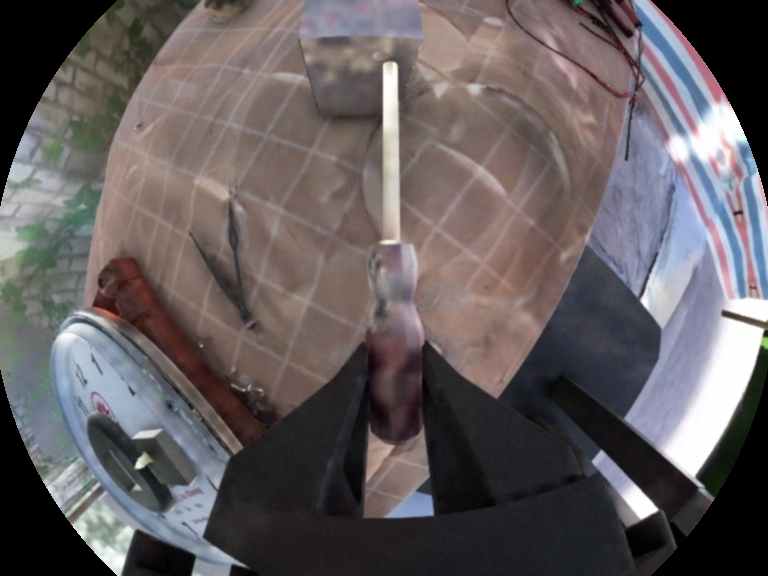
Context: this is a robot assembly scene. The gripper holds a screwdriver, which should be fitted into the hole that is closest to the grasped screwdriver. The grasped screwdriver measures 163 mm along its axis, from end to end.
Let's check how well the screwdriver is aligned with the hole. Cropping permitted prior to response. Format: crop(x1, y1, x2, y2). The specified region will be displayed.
crop(330, 30, 430, 130)
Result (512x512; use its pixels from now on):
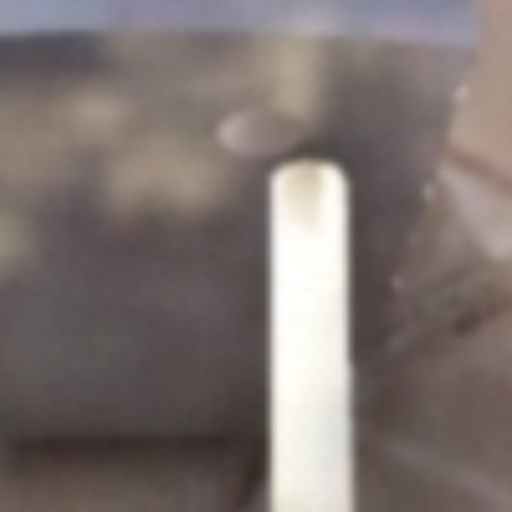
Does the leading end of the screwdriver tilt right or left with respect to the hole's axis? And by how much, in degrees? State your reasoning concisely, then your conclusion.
Leading end at (307, 181)
30 mm back along its center line: (323, 455)
If it were straight, that would be at (317, 461)
The difference has a component of 6.1 px right
At about 12.75 px/mm, that's 6.1 / 12.75 = 0.5 mm
Its tail end leans asin(0.5 / 30) = 1° that way, so its leading end points left
=> 1° left
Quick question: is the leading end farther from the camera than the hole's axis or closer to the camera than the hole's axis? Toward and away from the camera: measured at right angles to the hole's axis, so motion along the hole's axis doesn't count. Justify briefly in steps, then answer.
Leading end at (307, 181), hole at (261, 132)
Gap along the axis ≈ 3.2 mm
Pushed straight in, it lands at (306, 156)
Its miss has a component of 24.4 px farther from the camera
Scale that way ≈ 6.74 px/mm
Offset = 24.4 / 6.74 = 3.6 mm
=> farther
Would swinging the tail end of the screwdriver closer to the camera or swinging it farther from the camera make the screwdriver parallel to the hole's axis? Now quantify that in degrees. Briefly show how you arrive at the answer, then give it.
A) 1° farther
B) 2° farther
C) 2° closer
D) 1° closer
Leading end at (307, 181)
30 mm back along its center line: (323, 455)
If it were straight, that would be at (317, 461)
The difference has a component of 5.6 px closer to the camera
At about 5.52 px/mm, that's 5.6 / 5.52 = 1.0 mm
Its tail end leans asin(1.0 / 30) = 2° that way, so its leading end points farther from the camera
=> B
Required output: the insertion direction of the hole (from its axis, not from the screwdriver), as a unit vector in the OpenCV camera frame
[-0.02, -0.99, -0.14]
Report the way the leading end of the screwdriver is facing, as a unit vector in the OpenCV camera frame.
[-0.03, -0.99, -0.11]
